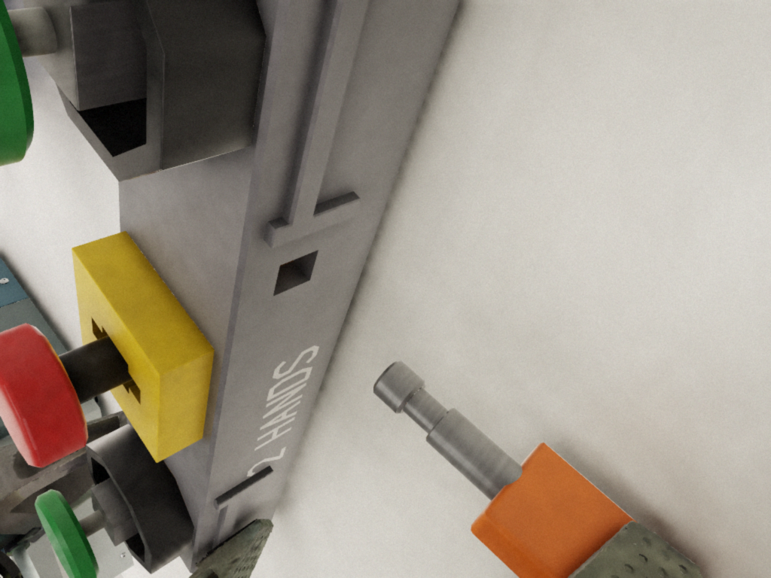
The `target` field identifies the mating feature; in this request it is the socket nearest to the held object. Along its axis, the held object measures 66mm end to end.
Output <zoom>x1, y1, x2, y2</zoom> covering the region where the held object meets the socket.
<zoom>230, 178, 630, 578</zoom>
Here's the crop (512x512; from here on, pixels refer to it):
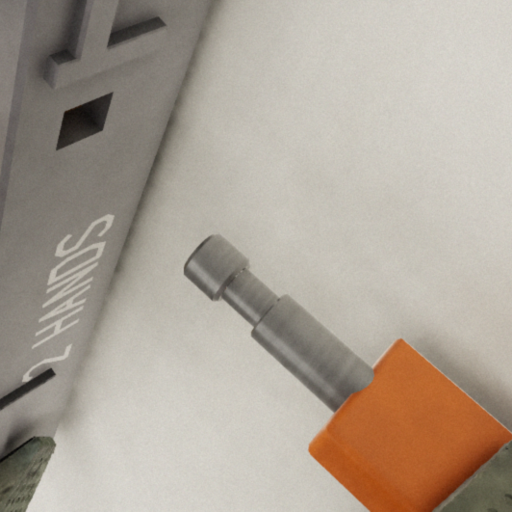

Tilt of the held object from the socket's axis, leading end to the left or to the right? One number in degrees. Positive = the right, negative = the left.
-7

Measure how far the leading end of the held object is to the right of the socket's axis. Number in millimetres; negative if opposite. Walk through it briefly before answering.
Leading end at (199, 251), socket at (84, 121)
Gap along the axis ≈ 28.6 mm
Pushed straight in, it lands at (84, 119)
Its miss has a component of 1.3 px to the right
Scale that way ≈ 6.37 px/mm
Offset = 1.3 / 6.37 = 0.2 mm
So: +0.2

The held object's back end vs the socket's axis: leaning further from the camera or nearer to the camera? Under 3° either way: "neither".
Further

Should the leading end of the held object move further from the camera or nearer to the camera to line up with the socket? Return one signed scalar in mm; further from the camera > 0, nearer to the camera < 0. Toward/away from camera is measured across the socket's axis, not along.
+0.3

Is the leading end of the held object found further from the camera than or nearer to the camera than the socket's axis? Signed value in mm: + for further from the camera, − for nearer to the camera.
-0.3
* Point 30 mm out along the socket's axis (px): (205, 260)
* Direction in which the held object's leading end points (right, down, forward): [-0.73, -0.62, 0.29]
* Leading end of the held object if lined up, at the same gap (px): (199, 253)
